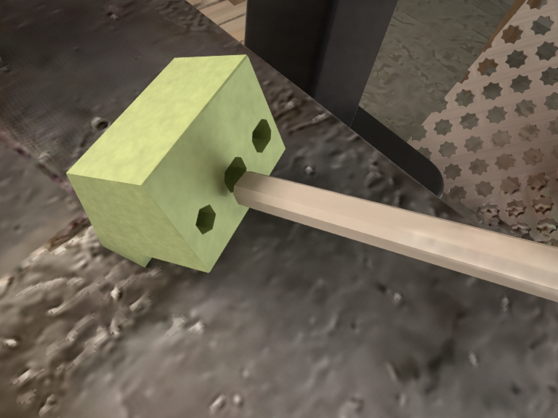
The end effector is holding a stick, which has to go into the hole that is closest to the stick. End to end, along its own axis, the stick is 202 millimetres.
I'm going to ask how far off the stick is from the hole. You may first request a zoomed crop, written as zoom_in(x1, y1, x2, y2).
zoom_in(160, 90, 320, 250)
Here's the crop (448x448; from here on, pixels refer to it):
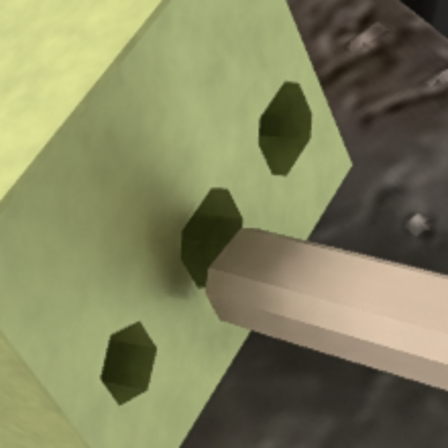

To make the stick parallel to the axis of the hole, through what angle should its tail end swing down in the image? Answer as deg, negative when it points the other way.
-6

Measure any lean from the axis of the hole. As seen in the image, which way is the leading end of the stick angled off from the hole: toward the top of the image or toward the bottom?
top

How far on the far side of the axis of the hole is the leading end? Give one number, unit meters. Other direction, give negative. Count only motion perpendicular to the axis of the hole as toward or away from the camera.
-0.0032

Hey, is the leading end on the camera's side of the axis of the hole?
yes

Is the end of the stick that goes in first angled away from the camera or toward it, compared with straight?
away

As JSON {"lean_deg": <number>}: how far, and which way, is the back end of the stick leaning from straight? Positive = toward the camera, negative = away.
{"lean_deg": 3}

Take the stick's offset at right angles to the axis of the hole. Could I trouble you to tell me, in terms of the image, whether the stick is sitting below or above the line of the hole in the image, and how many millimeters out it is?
Below, 3.7 mm

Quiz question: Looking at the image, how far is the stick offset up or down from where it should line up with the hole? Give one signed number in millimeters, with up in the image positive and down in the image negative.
-3.7 mm

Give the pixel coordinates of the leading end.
[238, 274]

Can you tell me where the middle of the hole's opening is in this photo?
[212, 238]

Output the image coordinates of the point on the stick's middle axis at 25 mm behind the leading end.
[427, 326]

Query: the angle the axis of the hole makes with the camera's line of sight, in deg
53 degrees

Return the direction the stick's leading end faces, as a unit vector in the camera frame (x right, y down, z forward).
[-0.80, -0.24, 0.55]

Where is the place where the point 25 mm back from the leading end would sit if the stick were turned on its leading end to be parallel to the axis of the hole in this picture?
[437, 302]

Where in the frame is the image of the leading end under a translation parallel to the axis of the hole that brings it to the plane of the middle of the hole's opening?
[192, 267]

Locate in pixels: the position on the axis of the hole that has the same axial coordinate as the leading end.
[258, 243]
